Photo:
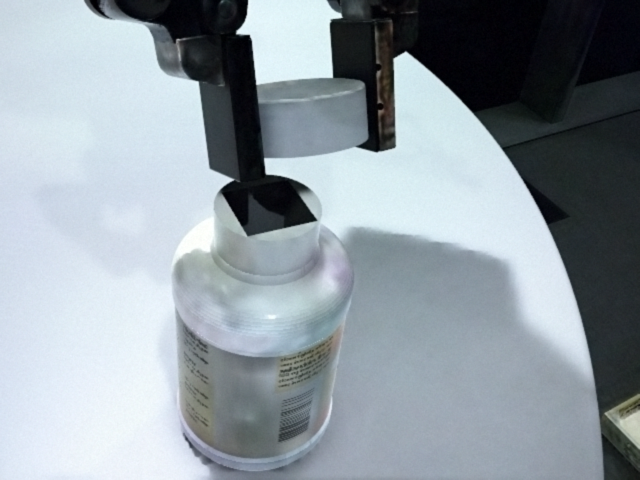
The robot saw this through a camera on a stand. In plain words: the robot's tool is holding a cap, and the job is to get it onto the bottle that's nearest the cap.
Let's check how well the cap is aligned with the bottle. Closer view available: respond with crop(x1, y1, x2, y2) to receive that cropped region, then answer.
crop(150, 30, 460, 340)
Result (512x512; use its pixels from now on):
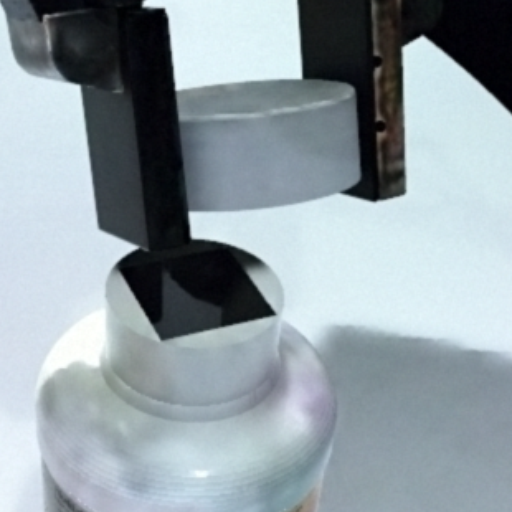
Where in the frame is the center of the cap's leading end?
(249, 184)
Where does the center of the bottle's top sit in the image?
(195, 290)
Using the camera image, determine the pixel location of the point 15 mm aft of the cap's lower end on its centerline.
(241, 98)
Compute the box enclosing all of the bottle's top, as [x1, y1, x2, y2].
[106, 238, 284, 347]
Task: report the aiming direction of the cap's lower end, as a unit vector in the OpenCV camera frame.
[0.08, 0.94, 0.34]
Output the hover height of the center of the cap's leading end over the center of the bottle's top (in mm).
12.6 mm
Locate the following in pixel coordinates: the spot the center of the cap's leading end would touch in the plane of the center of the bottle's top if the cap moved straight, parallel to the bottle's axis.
(243, 242)
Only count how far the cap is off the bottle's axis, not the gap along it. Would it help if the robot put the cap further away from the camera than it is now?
No
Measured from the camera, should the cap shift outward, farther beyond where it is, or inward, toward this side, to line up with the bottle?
Inward
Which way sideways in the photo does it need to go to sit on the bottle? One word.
left
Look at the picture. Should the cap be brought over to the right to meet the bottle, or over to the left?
left
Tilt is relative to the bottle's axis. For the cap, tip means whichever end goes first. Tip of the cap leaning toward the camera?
Yes
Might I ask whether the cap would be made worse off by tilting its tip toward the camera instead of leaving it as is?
Yes
